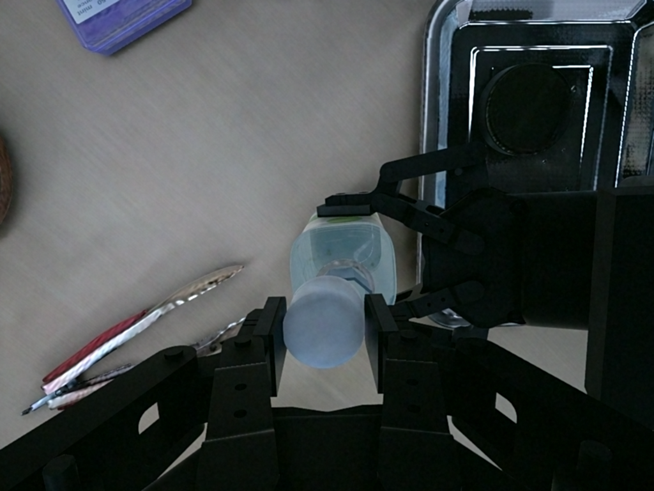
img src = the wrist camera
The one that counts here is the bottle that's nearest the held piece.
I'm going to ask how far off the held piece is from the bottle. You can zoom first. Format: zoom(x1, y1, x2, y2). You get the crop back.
zoom(230, 240, 400, 410)
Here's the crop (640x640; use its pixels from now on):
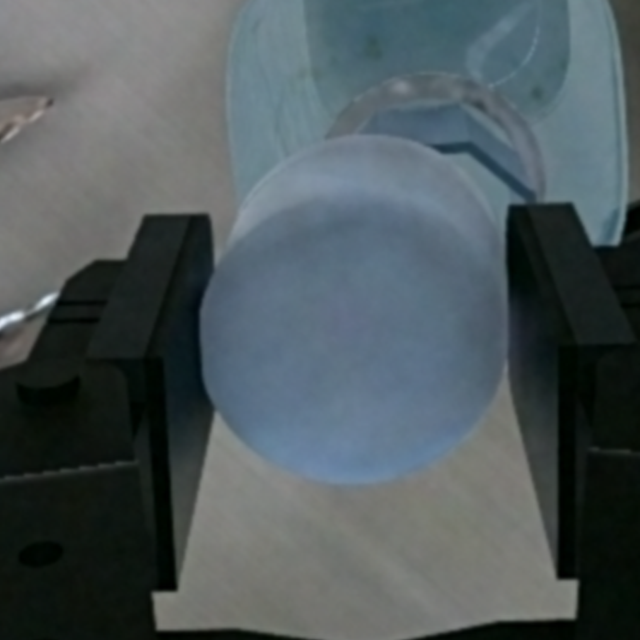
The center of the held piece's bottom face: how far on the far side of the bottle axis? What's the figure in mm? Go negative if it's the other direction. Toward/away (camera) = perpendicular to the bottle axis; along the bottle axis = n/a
-4
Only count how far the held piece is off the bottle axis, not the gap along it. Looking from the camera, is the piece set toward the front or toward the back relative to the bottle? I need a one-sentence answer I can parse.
It is set toward the front.
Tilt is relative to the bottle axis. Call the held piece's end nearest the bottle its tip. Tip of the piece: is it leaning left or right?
Right.
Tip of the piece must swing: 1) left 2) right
1
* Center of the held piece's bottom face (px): [366, 268]
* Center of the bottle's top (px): [435, 244]
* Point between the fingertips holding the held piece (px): [362, 316]
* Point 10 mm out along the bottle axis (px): [443, 276]
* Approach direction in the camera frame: [-0.04, -0.22, 0.98]
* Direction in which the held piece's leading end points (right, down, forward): [-0.01, -0.22, 0.97]
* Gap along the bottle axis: 13 mm
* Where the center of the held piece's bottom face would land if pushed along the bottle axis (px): [362, 228]
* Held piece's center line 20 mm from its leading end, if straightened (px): [375, 345]
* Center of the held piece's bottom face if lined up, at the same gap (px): [445, 285]
